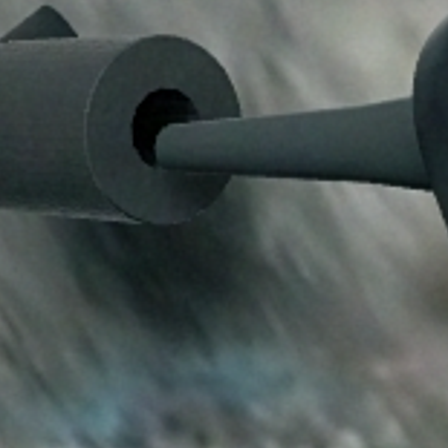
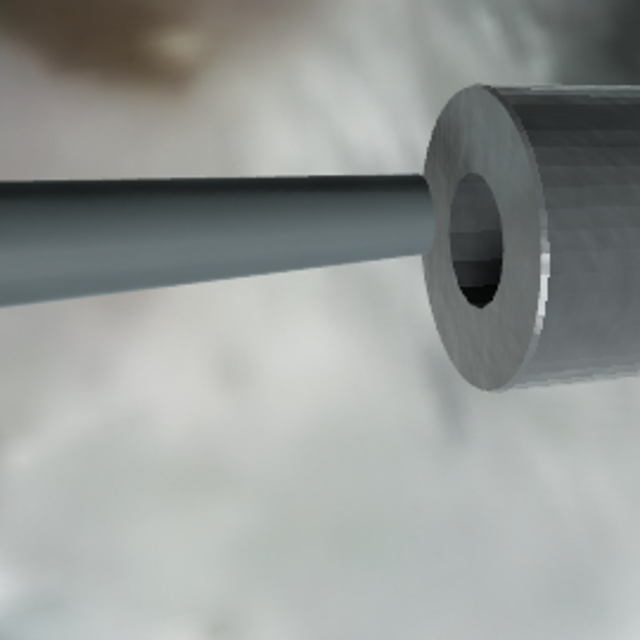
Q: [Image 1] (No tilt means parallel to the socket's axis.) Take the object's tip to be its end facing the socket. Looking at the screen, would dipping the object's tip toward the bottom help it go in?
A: No

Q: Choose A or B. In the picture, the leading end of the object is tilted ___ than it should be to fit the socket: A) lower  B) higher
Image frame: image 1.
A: A

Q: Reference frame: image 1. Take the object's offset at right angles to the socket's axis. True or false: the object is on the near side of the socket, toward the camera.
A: True

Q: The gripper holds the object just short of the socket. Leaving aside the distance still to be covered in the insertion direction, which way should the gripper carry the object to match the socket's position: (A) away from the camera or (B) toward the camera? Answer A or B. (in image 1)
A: A

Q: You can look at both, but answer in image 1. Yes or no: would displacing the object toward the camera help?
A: No

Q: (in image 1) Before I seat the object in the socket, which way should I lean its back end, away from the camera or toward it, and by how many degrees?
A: Toward the camera, by 4 degrees.

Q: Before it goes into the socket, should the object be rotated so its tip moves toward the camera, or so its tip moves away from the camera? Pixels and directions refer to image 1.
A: It should be rotated so its tip moves away from the camera.

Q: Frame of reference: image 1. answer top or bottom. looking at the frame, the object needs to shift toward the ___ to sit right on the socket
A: top

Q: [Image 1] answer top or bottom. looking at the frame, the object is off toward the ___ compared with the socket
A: bottom
